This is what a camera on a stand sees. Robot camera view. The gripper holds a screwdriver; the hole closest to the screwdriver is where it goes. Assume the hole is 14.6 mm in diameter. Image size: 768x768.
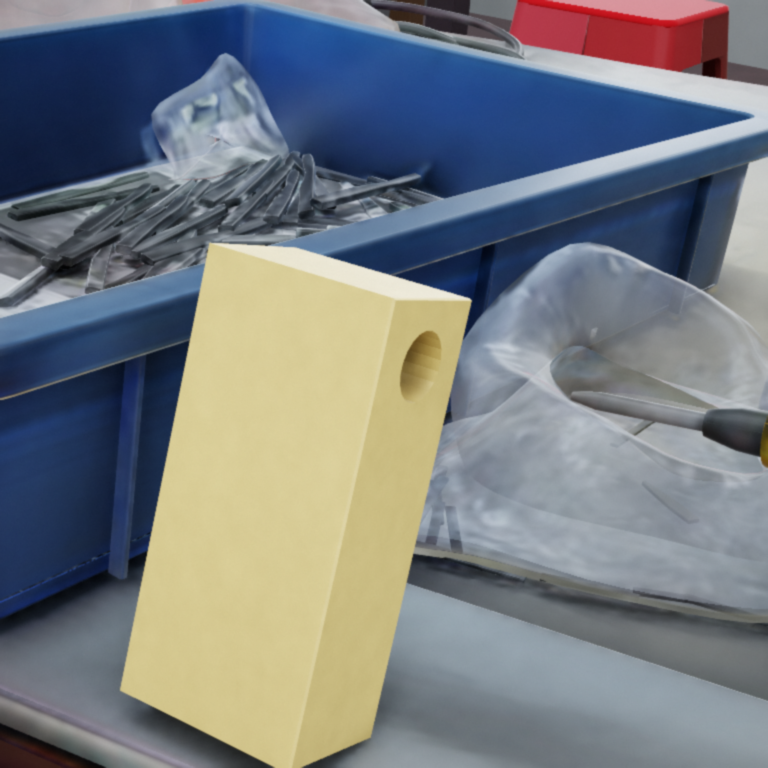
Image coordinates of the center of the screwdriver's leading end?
(572, 396)
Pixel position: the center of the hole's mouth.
(421, 367)
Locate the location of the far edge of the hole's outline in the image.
(438, 372)
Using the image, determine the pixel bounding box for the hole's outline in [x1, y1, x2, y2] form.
[400, 330, 441, 403]
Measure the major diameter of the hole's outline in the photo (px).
76 px
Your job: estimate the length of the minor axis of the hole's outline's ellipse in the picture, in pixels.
36 px
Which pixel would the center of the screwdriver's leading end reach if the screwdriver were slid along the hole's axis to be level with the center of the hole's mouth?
(431, 351)
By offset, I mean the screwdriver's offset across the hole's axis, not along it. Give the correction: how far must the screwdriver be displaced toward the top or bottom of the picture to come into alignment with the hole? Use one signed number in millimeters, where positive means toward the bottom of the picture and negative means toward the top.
+4 mm
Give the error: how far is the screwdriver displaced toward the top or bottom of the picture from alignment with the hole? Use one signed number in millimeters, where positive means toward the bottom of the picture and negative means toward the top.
-4 mm
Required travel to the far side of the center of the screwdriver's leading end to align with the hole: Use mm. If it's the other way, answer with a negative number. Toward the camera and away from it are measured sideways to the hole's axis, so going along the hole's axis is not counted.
-2
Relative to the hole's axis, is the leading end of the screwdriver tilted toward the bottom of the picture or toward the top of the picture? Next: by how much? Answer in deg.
down, 6°
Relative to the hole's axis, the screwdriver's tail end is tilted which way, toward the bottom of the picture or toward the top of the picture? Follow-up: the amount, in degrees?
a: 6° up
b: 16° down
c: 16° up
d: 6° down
a
